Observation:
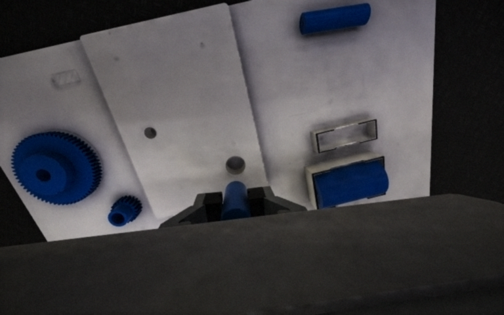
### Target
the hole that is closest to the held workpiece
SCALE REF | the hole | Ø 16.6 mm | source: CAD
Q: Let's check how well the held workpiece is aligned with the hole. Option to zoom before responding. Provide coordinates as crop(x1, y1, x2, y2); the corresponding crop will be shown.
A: crop(180, 130, 300, 250)
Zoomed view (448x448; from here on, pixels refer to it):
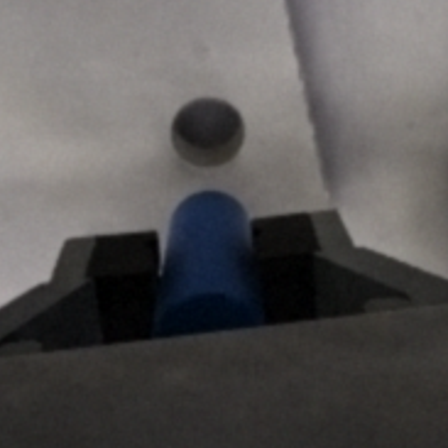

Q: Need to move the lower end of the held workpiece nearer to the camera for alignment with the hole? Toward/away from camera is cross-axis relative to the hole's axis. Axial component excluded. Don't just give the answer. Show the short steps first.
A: Leading end at (209, 229), hole at (207, 133)
Gap along the axis ≈ 29.9 mm
Pushed straight in, it lands at (208, 173)
Its miss has a component of 40.4 px further from the camera
Scale that way ≈ 4.06 px/mm
Offset = 40.4 / 4.06 = 10.0 mm
Answer: yes

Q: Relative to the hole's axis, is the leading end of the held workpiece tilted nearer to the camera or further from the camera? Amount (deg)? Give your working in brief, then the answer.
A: Leading end at (209, 229)
30 mm back along its center line: (209, 292)
If it were straight, that would be at (212, 311)
The difference has a component of 18.1 px nearer to the camera
At about 5.6 px/mm, that's 18.1 / 5.6 = 3.2 mm
Its tail end leans asin(3.2 / 30) = 6° that way, so its leading end points further from the camera
Answer: 6 degrees further
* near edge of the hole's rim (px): (206, 98)
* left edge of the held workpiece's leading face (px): (169, 230)
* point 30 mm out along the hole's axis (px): (208, 182)
